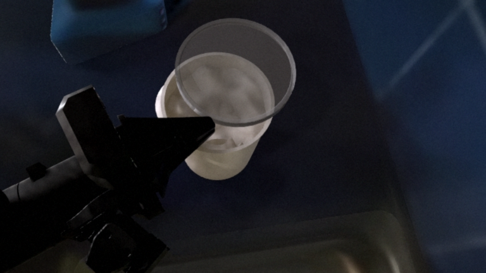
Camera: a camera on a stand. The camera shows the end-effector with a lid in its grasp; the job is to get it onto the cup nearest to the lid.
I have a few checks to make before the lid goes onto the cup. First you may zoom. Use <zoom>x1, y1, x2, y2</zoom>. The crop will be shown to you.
<zoom>160, 0, 390, 230</zoom>
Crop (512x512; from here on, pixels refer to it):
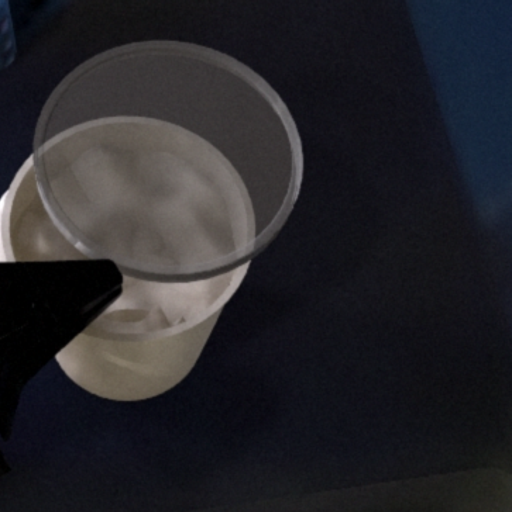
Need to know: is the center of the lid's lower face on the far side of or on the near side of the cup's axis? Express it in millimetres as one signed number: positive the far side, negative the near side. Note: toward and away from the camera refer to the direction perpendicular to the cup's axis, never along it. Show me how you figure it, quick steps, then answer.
Bottom at [168, 161], cup at [129, 222]
Gap along the axis ≈ 16.5 mm
Pushed straight on, it lands at [166, 180]
Its miss has a component of 44.1 px to the far side
Scale that way ≈ 1.96 px/mm
Offset = 44.1 / 1.96 = 22.5 mm
Answer: 22.5
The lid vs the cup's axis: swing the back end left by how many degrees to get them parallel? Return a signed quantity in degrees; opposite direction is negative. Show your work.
Bottom at [168, 161]
10 mm back along its center line: [170, 148]
If it were straight, that would be at [169, 148]
The difference has a component of 0.5 px right
At about 2.36 px/mm, that's 0.5 / 2.36 = 0.2 mm
Its back end leans asin(0.2 / 10) = 1° that way, so its bottom points left
Answer: 1
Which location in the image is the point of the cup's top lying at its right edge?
[256, 230]
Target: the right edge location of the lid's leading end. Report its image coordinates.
[298, 172]
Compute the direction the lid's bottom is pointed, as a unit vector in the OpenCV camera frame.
[-0.09, 0.36, 0.93]
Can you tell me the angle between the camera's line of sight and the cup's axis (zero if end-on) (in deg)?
28 degrees
